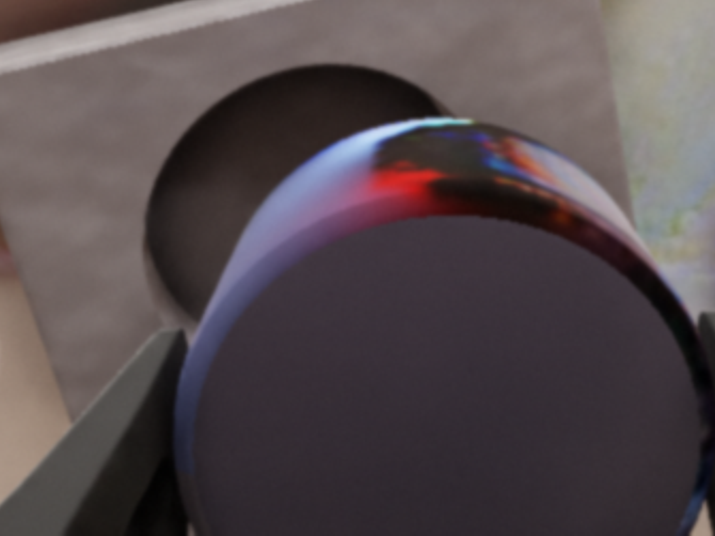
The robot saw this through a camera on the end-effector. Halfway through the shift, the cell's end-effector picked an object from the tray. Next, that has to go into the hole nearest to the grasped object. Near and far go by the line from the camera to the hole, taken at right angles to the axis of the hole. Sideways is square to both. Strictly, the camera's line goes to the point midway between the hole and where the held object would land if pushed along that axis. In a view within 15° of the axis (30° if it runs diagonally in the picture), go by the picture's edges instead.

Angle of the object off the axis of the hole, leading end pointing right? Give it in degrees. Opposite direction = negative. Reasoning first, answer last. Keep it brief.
Leading end at (438, 327)
30 mm back along its center line: (447, 436)
If it were straight, that would be at (505, 429)
The difference has a component of 53.9 px left
At about 8.41 px/mm, that's 53.9 / 8.41 = 6.4 mm
Its rear end leans asin(6.4 / 30) = 12° that way, so its leading end points right
Final answer: 12
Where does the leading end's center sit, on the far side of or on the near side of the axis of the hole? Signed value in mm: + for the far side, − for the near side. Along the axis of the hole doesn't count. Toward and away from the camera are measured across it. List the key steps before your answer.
Leading end at (438, 327), hole at (328, 239)
Gap along the axis ≈ 38.5 mm
Pushed straight in, it lands at (382, 243)
Its miss has a component of 30.4 px to the far side
Scale that way ≈ 5.01 px/mm
Offset = 30.4 / 5.01 = 6.1 mm
Final answer: 6.1
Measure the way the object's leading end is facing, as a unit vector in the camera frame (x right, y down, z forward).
[-0.04, -0.23, 0.97]
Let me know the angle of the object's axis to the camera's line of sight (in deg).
25
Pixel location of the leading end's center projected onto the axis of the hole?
(371, 325)
